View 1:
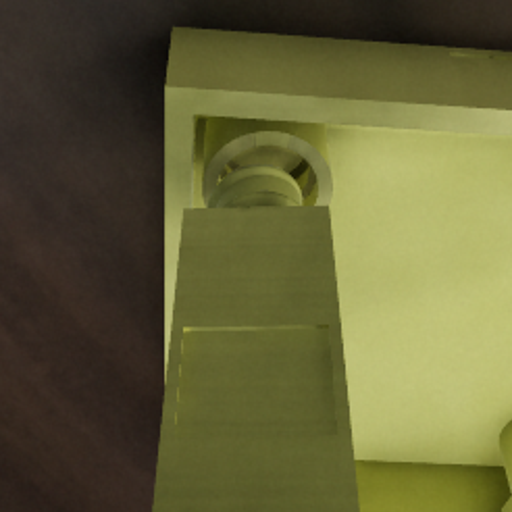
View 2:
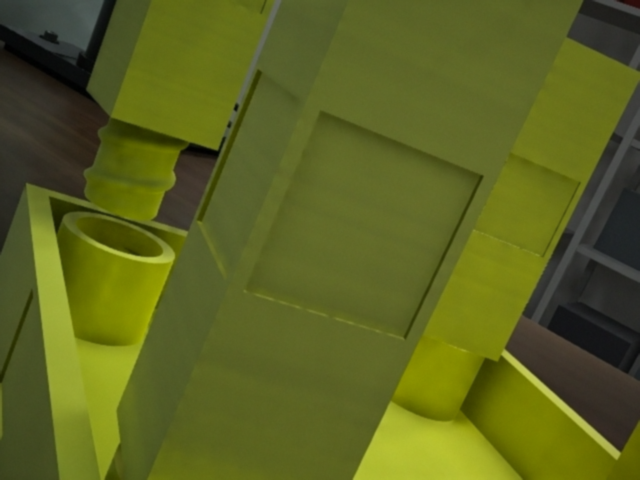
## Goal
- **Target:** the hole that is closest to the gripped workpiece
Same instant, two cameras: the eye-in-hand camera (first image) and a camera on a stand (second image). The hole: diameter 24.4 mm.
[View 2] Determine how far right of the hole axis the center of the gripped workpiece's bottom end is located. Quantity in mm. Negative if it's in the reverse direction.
-3.0
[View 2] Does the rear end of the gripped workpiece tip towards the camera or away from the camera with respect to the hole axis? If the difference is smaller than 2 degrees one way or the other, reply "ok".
ok
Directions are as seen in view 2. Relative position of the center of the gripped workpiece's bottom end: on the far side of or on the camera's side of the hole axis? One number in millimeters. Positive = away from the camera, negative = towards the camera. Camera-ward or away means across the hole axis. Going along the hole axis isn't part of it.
1.9
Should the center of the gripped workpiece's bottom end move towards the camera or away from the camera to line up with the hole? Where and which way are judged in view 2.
Towards
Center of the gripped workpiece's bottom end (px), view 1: (258, 200)
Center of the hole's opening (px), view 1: (267, 191)
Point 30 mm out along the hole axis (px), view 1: (270, 268)
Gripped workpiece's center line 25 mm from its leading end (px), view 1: (258, 264)
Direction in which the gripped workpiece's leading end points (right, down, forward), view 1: [0.00, -0.74, 0.68]
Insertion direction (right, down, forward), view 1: [-0.01, -0.75, 0.67]
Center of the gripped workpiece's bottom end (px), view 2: (120, 205)
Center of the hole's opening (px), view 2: (120, 236)
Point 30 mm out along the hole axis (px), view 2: (158, 136)
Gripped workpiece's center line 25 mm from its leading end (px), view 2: (150, 120)
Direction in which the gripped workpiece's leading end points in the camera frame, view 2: [-0.38, 0.90, 0.21]
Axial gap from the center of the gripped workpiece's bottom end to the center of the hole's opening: 7.8 mm
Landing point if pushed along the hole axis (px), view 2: (110, 231)
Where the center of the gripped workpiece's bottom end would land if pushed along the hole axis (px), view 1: (258, 181)
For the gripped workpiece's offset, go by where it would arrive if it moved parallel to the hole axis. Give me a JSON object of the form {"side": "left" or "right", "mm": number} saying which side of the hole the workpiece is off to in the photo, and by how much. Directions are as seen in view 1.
{"side": "left", "mm": 2.2}
